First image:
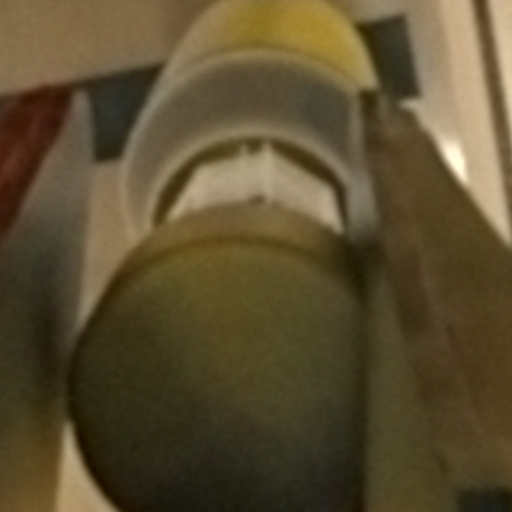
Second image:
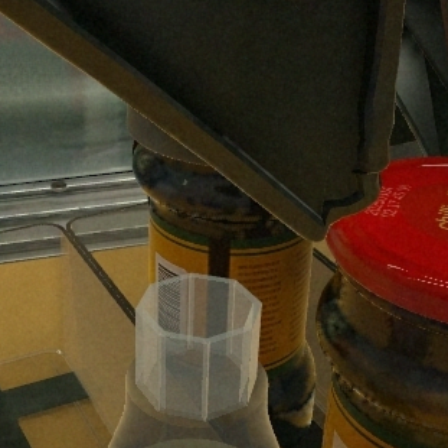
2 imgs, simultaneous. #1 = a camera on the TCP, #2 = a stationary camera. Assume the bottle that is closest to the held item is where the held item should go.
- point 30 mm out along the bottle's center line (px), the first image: (242, 363)
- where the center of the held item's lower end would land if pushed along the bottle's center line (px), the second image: (209, 306)
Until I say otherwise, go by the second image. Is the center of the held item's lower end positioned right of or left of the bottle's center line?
right
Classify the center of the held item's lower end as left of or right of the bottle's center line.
right
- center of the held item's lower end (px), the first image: (246, 350)
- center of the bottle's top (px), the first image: (251, 275)
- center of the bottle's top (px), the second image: (199, 306)
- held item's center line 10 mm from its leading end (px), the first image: (242, 379)
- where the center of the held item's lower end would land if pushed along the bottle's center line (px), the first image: (255, 260)
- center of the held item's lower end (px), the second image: (215, 132)
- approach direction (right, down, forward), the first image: [-0.05, -0.04, 1.00]
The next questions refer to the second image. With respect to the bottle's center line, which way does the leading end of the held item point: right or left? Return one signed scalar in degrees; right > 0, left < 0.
-4.0
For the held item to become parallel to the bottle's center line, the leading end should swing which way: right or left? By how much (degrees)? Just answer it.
4.0° right
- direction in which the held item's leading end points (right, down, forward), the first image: [-0.05, 0.03, 1.00]
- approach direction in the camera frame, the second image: [-0.02, 0.88, 0.47]
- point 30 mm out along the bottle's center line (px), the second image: (204, 139)
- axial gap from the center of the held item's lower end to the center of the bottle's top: 31.2 mm
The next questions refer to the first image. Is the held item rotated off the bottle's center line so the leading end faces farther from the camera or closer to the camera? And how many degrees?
4.2° farther
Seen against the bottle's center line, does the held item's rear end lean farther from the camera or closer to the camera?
closer
